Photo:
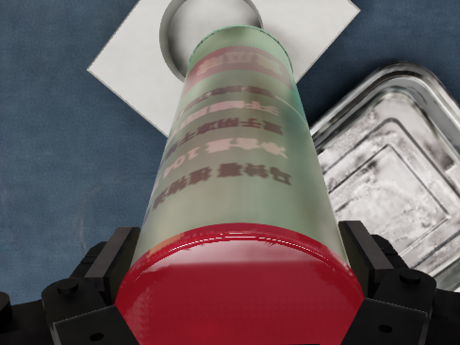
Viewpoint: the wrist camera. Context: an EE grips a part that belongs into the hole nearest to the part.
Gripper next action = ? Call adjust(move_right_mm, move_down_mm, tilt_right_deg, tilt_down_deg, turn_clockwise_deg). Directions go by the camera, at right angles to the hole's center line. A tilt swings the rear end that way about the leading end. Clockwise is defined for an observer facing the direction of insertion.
adjust(-18.6, -25.8, -1, -19, 0)
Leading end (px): (239, 78)
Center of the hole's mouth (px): (211, 38)
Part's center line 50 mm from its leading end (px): (239, 110)
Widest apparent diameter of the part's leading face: 106 px
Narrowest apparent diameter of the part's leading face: 102 px
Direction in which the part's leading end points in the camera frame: [0.00, -0.53, 0.85]
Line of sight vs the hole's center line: 6°

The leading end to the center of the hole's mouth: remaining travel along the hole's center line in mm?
Hard to tell when looking along the axis: about 5 to 37 mm. A look from the side would settle it.
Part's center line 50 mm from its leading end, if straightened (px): (237, 80)
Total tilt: 19°
